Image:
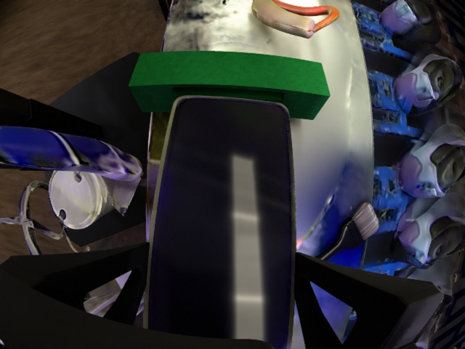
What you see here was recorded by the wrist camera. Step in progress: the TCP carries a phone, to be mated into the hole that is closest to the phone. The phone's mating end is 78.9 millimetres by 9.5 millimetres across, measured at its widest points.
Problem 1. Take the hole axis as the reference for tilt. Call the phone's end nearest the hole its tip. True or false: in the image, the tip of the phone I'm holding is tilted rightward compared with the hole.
True

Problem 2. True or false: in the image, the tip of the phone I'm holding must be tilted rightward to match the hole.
False

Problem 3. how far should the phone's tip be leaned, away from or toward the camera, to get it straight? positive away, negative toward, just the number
-4°

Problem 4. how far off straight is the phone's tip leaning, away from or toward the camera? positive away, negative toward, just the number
+4°

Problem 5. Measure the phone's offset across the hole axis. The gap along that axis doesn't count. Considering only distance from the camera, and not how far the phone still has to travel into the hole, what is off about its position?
It is too far from the camera
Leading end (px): (231, 100)
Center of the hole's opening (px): (228, 92)
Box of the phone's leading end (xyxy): [181, 93, 282, 110]
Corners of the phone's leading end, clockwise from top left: (181, 93), (282, 102), (279, 110), (182, 102)
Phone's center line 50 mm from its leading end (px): (227, 166)
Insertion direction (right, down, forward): [0.03, -0.95, 0.30]
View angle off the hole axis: 51°
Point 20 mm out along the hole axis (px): (227, 116)
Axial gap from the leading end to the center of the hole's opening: 5 mm
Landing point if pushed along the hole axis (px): (232, 94)
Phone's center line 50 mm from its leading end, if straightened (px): (229, 168)
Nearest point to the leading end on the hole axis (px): (228, 98)
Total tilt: 4°
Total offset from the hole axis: 3 mm
